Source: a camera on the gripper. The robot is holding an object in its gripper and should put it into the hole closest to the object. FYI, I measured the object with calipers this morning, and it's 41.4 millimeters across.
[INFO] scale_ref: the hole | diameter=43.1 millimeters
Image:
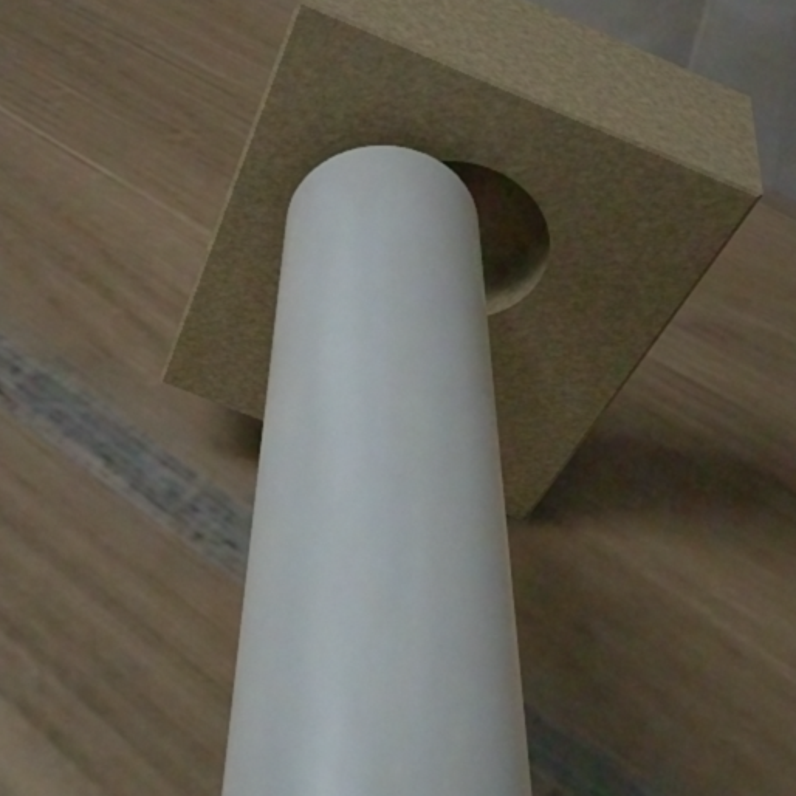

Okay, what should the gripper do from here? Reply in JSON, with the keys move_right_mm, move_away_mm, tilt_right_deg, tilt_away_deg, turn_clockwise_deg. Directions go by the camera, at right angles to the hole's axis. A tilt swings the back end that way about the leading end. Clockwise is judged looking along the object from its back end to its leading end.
{"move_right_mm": 16.4, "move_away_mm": 7.5, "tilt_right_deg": -8, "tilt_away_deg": 2, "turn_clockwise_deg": 0}

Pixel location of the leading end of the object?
(382, 225)

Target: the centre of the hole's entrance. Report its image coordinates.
(453, 243)

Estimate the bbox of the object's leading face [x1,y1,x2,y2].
[287, 142, 476, 301]

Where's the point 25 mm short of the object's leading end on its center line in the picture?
(381, 293)

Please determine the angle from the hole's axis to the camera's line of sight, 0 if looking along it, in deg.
35

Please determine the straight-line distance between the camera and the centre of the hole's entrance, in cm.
29.4 cm

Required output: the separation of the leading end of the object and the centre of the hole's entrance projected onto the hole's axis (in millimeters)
9.7

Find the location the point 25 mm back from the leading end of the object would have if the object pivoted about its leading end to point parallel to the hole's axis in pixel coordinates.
(363, 295)

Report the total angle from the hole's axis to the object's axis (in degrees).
8
